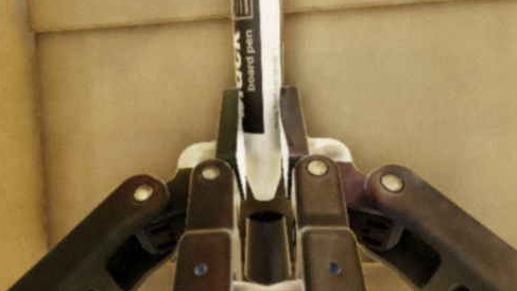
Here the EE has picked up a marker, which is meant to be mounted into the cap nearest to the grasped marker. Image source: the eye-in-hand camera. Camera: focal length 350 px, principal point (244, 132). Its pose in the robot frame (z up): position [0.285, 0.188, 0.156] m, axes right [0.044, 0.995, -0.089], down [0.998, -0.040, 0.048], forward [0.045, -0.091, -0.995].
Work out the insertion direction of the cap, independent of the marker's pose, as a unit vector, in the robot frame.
[1.00, 0.00, 0.00]

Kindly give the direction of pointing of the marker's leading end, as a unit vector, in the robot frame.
[0.98, -0.01, -0.21]

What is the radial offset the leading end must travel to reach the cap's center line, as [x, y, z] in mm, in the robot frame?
[0.0, 0.4, 3.6]

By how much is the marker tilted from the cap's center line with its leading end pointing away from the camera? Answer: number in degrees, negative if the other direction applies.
12

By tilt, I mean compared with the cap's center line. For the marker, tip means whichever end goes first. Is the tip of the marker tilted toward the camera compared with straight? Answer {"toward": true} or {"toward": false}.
{"toward": false}

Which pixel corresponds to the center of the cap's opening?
(265, 217)

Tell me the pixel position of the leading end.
(264, 196)

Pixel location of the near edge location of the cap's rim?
(265, 222)

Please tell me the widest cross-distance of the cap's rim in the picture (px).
36 px

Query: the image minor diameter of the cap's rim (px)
10 px

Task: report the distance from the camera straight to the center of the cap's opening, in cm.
14.3 cm

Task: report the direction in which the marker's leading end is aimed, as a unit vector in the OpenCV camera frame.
[0.05, 0.97, 0.25]

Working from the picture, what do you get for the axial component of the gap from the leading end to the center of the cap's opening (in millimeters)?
7.6 mm

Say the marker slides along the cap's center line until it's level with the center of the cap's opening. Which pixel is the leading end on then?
(265, 214)

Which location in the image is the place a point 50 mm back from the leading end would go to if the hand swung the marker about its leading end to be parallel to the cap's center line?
(259, 72)
